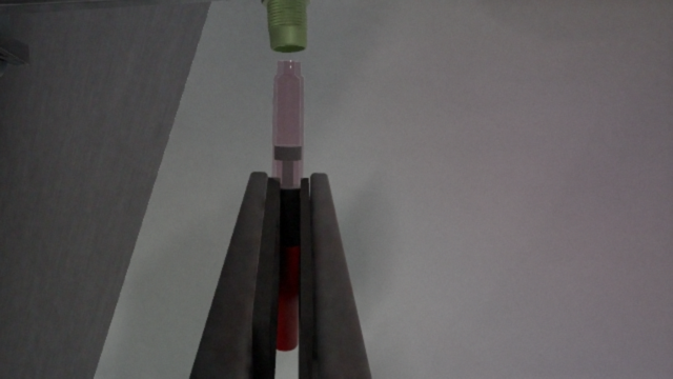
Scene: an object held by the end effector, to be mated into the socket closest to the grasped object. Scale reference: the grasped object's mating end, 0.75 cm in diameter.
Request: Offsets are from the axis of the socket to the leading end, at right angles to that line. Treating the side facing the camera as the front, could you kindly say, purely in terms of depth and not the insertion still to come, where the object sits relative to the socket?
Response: Behind it
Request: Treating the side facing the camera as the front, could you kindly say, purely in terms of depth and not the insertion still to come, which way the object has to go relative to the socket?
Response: Toward the front
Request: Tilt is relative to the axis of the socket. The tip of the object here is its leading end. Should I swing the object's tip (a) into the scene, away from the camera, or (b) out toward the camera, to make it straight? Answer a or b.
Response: a
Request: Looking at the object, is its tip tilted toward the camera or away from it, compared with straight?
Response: toward
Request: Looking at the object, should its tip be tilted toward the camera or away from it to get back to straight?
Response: away
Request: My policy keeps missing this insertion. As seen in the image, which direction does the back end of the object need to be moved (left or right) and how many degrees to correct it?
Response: Right, 4 degrees
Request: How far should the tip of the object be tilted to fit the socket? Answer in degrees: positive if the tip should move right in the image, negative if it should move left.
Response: -4°
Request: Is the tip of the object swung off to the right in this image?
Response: Yes.
